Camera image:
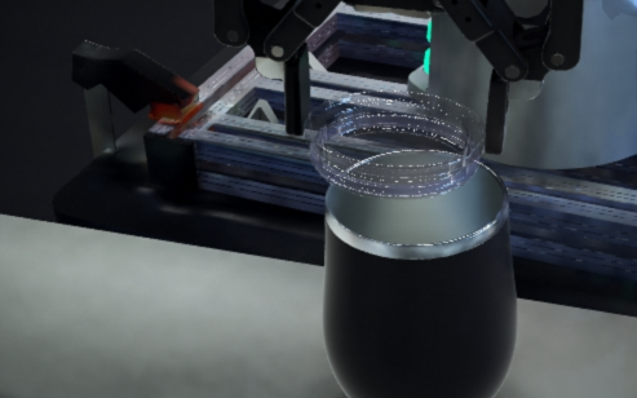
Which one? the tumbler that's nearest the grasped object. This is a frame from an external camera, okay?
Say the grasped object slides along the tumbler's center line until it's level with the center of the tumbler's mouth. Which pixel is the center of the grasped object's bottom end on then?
(395, 189)
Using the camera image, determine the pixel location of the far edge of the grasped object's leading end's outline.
(392, 128)
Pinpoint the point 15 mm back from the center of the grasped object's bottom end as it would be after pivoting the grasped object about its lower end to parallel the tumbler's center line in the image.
(392, 132)
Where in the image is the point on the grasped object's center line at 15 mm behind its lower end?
(395, 131)
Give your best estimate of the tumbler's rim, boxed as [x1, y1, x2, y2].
[329, 151, 502, 243]
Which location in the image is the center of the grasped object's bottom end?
(394, 162)
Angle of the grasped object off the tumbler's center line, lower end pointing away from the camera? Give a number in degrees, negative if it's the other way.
-5
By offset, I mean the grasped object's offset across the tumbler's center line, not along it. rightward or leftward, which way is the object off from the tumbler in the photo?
leftward
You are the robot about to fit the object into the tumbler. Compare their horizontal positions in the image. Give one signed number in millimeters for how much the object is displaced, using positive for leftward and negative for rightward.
+8.9 mm
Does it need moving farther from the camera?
No.
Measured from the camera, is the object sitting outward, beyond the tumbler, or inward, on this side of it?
Outward
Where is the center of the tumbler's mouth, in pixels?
(415, 195)
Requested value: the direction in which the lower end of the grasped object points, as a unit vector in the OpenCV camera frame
[-0.02, 0.88, 0.47]
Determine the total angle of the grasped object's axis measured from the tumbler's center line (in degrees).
7°
